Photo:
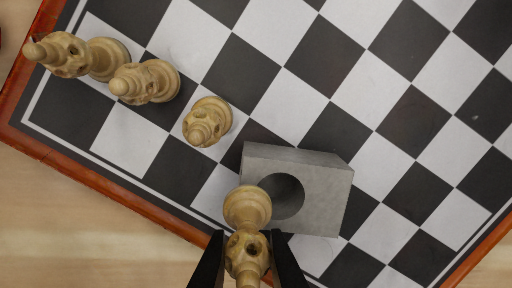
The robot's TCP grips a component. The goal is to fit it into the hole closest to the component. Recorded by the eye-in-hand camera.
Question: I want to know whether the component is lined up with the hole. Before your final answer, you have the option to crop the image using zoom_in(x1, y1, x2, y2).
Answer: zoom_in(140, 68, 360, 288)
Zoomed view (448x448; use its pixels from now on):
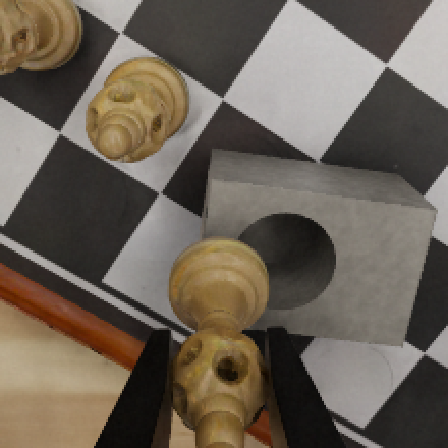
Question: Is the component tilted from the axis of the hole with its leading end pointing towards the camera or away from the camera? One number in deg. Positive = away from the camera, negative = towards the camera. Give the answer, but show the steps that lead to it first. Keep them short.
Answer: Leading end at x=218, y=277
50 mm back along its center line: x=216, y=409
If it were straight, that would be at x=219, y=392
The difference has a component of 17.2 px away from the camera
At about 4.3 px/mm, that's 17.2 / 4.3 = 4.0 mm
Its back end leans asin(4.0 / 50) = 5° that way, so its leading end points towards the camera
So: -5
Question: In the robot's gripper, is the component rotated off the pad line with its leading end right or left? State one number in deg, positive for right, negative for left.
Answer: 0
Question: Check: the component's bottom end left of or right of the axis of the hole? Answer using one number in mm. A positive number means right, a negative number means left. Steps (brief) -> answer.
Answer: Leading end at x=218, y=277, hole at x=283, y=262
Gap along the axis ≈ 3.9 mm
Pushed straight in, it lands at x=218, y=271
Its miss has a component of 65.2 px left
Scale that way ≈ 3.42 px/mm
Offset = 65.2 / 3.42 = 19.1 mm
So: -19.1
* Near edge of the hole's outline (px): x=277, y=213
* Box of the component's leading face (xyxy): [171, 234, 266, 317]
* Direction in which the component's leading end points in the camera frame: [-0.02, -0.33, 0.95]
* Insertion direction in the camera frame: [-0.03, -0.25, 0.97]
